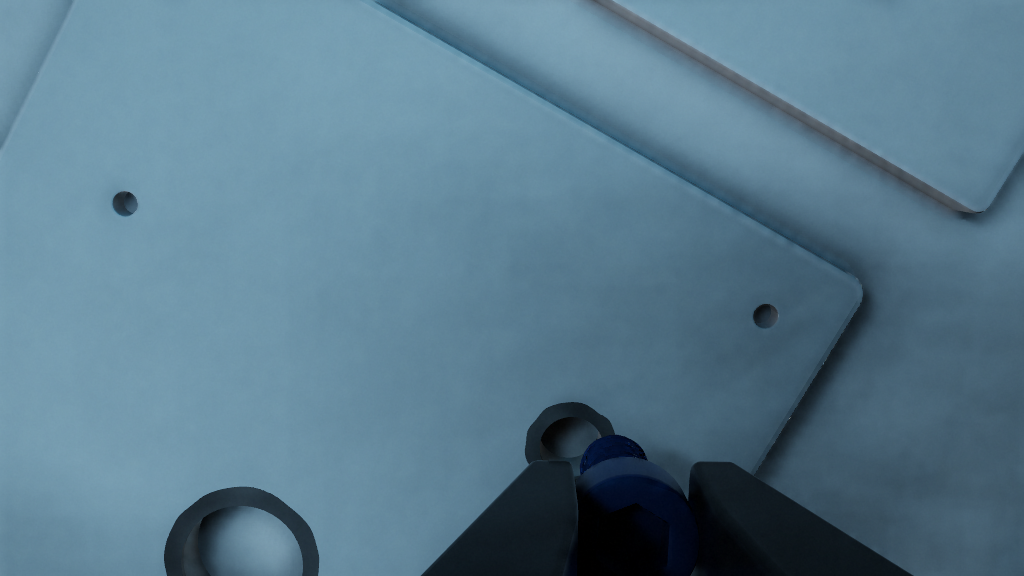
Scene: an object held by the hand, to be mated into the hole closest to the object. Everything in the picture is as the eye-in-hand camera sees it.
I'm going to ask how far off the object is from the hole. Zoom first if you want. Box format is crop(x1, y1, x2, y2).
crop(420, 256, 740, 576)
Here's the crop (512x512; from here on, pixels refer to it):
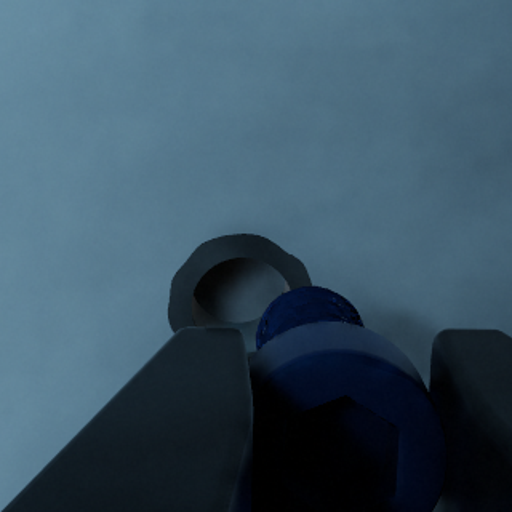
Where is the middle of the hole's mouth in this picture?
[242, 307]
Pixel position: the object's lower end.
[310, 338]
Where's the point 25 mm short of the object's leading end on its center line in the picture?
[337, 433]
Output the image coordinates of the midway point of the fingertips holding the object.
[316, 407]
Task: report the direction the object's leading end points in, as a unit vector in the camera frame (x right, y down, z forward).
[0.03, -0.07, 1.00]
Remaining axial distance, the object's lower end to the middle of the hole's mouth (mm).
19 mm
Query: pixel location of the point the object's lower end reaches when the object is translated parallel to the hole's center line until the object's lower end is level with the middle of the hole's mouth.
[291, 271]
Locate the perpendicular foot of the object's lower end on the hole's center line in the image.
[253, 379]
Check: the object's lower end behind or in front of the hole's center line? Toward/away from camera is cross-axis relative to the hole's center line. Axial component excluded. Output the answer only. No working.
In front
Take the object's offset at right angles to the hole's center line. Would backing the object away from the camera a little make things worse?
No
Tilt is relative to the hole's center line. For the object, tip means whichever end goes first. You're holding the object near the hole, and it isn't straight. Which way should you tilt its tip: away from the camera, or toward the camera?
toward
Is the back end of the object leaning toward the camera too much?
Yes
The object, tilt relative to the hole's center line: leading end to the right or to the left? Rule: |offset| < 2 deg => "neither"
neither
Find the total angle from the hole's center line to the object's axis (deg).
5 deg
